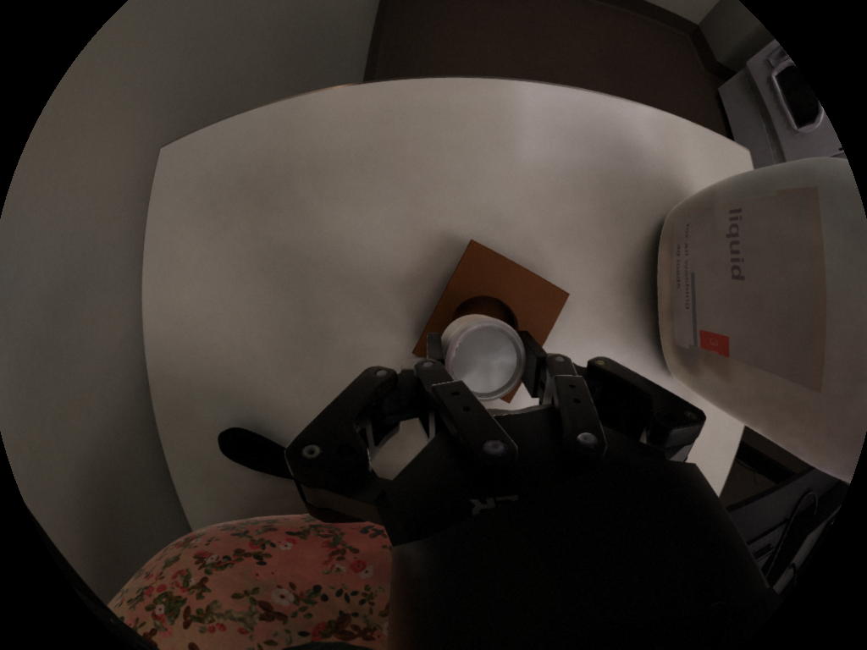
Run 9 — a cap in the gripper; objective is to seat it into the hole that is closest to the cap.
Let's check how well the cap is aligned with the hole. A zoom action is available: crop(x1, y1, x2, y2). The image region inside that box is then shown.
crop(410, 270, 560, 420)
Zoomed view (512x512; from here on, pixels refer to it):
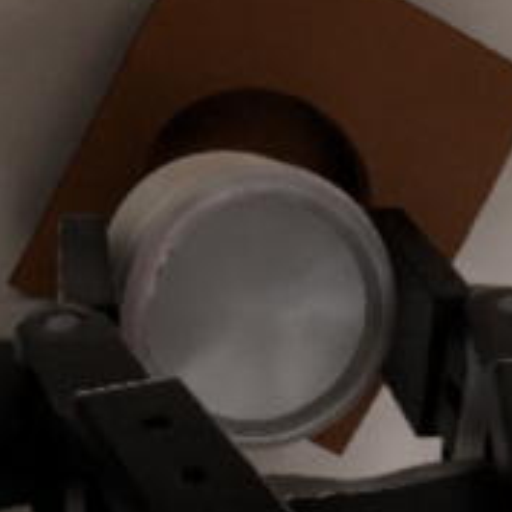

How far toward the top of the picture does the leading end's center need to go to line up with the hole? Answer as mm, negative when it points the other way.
9.7

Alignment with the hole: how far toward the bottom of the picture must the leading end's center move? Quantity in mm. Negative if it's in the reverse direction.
-9.7

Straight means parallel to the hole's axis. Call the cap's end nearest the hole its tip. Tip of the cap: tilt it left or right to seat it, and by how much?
Right by 6°

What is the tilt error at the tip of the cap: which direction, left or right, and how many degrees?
Left, 6°

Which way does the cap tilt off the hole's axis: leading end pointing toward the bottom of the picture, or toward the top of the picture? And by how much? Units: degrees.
1° up
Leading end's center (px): (225, 283)
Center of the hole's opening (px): (252, 209)
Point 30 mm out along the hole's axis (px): (266, 232)
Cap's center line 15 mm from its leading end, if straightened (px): (230, 301)
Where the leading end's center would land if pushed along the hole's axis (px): (219, 260)
